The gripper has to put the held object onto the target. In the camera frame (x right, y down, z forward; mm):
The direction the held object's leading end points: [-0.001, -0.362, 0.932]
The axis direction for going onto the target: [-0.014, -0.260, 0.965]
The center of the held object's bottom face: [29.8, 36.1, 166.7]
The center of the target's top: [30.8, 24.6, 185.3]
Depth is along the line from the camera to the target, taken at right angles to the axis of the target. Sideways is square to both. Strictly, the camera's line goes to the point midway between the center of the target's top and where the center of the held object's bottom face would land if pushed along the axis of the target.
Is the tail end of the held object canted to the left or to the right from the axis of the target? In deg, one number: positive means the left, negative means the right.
3

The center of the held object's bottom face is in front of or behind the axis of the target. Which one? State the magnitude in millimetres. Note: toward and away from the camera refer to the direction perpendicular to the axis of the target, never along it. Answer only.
Behind, 5.2 mm

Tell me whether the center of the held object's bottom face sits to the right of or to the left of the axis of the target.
Left

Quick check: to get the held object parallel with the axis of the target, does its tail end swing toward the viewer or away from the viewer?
Toward
